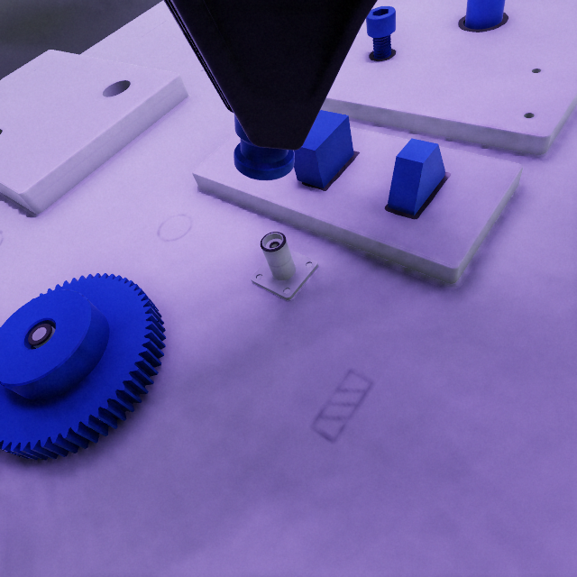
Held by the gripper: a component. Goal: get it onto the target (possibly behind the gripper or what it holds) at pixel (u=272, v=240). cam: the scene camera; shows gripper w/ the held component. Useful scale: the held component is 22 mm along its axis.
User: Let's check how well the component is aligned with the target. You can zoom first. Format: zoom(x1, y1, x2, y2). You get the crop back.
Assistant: zoom(180, 90, 410, 320)
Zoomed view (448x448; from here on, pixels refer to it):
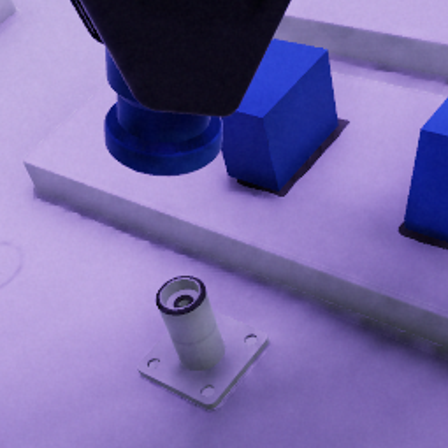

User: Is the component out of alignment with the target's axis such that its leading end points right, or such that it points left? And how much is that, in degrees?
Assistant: 16° left

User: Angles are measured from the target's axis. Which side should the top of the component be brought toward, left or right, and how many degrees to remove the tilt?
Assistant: Left, 16°

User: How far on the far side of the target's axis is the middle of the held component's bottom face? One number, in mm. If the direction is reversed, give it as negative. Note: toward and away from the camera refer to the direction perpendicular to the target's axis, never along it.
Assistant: -5.8

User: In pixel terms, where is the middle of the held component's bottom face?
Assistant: (163, 143)

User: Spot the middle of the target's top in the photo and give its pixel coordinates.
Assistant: (180, 293)

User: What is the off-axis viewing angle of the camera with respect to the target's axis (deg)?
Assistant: 46

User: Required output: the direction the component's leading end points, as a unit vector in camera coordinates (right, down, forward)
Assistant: [-0.05, 0.65, 0.76]

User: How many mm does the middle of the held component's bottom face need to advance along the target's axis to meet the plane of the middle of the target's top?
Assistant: 31.2 mm

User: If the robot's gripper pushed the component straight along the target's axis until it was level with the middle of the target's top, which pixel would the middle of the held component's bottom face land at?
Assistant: (217, 307)

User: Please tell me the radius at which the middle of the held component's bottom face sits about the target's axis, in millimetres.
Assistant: 7.6
